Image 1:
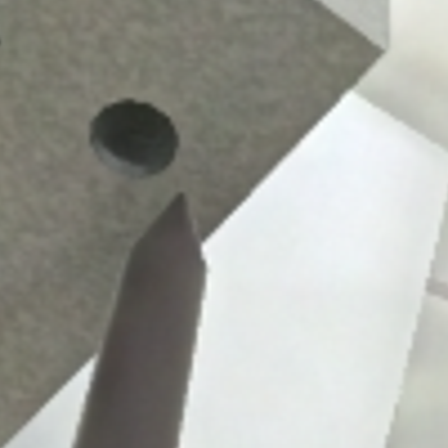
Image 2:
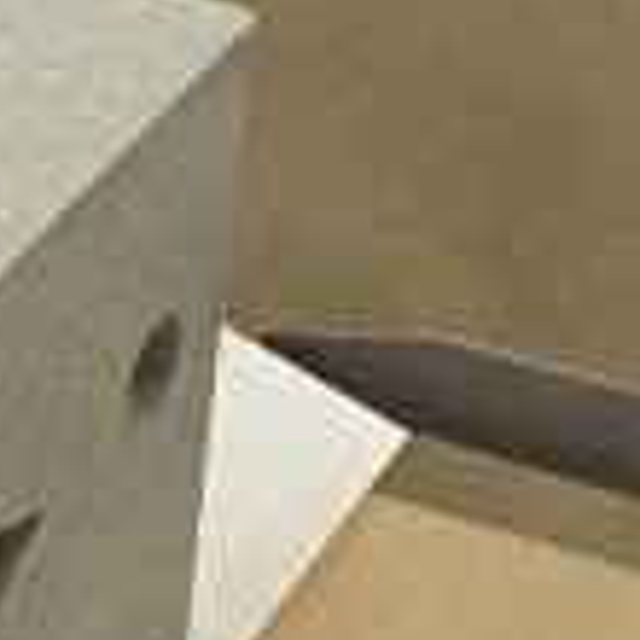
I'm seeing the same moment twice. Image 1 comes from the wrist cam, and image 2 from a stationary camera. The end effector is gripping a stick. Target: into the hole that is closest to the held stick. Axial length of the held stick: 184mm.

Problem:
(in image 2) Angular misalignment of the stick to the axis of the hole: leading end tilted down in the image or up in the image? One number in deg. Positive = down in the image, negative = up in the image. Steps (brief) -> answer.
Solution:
Leading end at [258, 338]
30 mm back along its center line: [618, 441]
If it were straight, that would be at [612, 462]
The difference has a component of 21.3 px up in the image
At about 13.07 px/mm, that's 21.3 / 13.07 = 1.6 mm
Its tail end leans asin(1.6 / 30) = 3° that way, so its leading end points down in the image
Answer: 3

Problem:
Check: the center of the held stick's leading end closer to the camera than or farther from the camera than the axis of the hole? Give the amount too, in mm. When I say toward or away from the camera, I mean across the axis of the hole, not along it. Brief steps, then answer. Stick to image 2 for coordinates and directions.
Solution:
Image 2: leading end at [258, 338], hole at [153, 373]
Image 1: leading end at [181, 195], hole at [133, 139]
Let g be the gap along the axis, d the offset away from image 2's camera, and s the offset downward in image 2
s ≈ -5.4 mm
In image 2 it looks 7.0 mm out along the axis: 0.95 g + 0.31 d + 0.01 s = 7.0
In image 1 it looks 3.8 mm out along the axis: 0.52 g + 0.73 d + 0.44 s = 3.8
Solving: g = 6.1 mm, d = 4.1 mm
Answer: Farther, 4.1 mm

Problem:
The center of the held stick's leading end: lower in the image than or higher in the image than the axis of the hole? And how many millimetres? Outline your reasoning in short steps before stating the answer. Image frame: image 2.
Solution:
Leading end at [258, 338], hole at [153, 373]
Gap along the axis ≈ 6.1 mm
Pushed straight in, it lands at [191, 314]
Its miss has a component of 67.7 px up in the image
Scale that way ≈ 12.52 px/mm
Offset = 67.7 / 12.52 = 5.4 mm
Answer: Higher, 5.4 mm

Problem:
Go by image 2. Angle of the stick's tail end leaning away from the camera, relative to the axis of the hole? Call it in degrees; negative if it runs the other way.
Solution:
-2
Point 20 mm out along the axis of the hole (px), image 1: [95, 243]
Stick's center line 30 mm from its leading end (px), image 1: [143, 370]
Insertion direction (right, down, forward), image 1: [0.21, -0.52, 0.83]
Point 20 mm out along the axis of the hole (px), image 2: [387, 457]
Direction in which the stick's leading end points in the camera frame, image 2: [-0.94, -0.24, 0.26]
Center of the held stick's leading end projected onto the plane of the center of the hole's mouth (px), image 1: [189, 166]

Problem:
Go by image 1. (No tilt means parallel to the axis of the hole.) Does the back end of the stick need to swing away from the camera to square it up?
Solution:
Yes

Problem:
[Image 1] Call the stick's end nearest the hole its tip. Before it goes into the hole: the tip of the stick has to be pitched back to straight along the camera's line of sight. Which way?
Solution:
Toward the lens

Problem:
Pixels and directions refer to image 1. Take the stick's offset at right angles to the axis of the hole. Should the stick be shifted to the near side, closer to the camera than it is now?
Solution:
Yes
